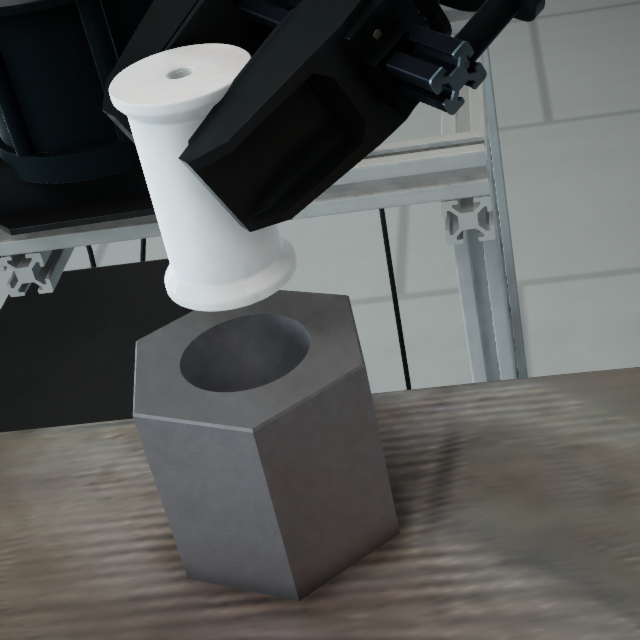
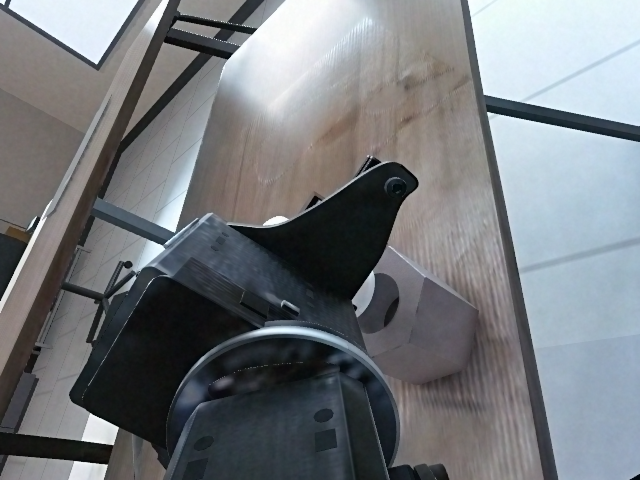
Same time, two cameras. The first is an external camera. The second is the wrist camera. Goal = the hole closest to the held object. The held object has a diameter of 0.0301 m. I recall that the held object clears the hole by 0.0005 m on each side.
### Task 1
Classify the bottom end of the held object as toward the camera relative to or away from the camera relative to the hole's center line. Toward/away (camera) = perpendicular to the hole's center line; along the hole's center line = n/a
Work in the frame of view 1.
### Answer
Away
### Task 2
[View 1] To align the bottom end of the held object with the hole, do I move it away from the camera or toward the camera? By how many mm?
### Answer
1.6 mm toward
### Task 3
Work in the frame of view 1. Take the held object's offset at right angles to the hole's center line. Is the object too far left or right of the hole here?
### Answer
right
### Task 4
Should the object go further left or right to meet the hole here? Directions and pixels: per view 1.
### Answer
left
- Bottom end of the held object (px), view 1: (231, 274)
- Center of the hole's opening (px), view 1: (244, 351)
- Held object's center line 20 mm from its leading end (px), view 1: (211, 196)
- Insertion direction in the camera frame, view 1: [0.19, 0.82, 0.53]
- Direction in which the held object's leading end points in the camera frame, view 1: [0.18, 0.82, 0.55]
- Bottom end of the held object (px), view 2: (349, 290)
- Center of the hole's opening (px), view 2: (373, 302)
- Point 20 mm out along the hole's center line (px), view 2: (346, 289)
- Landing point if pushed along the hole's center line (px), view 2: (376, 303)
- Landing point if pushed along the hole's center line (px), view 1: (250, 346)
